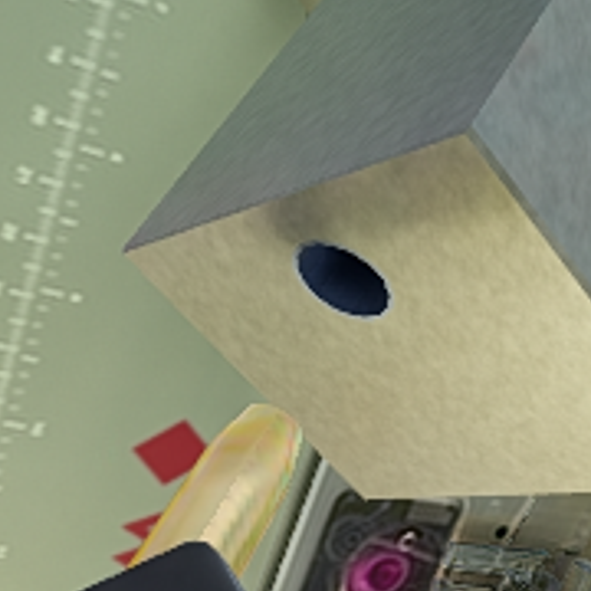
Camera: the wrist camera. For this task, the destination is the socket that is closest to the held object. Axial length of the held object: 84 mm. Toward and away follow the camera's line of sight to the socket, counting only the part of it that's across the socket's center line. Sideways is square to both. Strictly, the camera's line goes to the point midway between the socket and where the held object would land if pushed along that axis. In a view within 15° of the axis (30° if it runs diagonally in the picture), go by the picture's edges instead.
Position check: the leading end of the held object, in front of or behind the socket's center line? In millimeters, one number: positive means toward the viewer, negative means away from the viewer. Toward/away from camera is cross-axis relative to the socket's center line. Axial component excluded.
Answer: -4.3

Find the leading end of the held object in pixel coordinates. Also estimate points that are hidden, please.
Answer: (278, 417)

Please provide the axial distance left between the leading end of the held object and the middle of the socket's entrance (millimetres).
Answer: 14.6

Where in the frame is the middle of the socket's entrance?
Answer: (342, 281)

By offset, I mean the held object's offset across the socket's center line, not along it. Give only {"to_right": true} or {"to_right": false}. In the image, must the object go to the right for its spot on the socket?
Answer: {"to_right": false}

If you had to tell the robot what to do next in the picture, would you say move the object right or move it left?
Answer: I'd say move it left.

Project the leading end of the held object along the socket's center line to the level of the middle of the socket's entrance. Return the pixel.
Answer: (346, 311)

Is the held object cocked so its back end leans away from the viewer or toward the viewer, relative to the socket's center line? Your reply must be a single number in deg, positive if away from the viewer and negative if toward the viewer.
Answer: -3

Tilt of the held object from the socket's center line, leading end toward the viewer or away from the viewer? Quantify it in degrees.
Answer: 3° away

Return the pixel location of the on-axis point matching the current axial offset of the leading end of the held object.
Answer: (271, 389)

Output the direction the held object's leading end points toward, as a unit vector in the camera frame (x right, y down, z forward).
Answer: [0.42, -0.74, 0.53]

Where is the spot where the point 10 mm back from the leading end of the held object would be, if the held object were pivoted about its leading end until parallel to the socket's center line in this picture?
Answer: (226, 497)

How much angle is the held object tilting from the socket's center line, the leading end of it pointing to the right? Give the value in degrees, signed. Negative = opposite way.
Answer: -1
